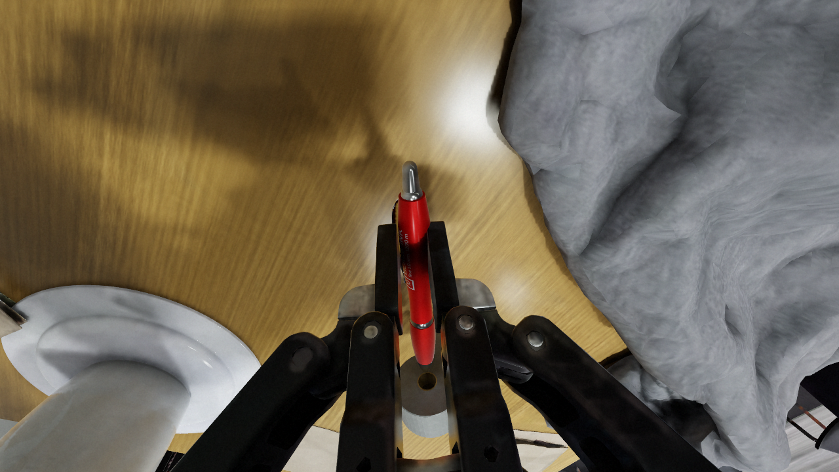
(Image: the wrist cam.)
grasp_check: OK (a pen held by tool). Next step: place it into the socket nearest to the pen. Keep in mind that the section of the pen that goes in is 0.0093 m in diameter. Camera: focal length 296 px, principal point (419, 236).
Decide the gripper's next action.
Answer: Tilt the pen's tail end 3° to the left and 8° away from the viewer, pivoting on its leading end. Shift the pen 5 mm toward the viewer. Then guide it straight in.
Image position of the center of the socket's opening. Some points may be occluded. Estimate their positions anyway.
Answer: (427, 381)
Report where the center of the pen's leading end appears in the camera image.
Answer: (425, 369)
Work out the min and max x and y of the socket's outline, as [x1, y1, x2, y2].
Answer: [418, 373, 436, 389]
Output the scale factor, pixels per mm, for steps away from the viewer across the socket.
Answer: 1.5
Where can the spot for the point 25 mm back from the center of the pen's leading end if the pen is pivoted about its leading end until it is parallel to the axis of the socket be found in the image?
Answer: (421, 342)
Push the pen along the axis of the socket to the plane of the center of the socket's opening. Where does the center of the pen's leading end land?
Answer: (426, 374)
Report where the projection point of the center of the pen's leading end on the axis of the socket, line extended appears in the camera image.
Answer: (426, 376)
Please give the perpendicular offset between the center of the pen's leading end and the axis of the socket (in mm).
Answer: 5
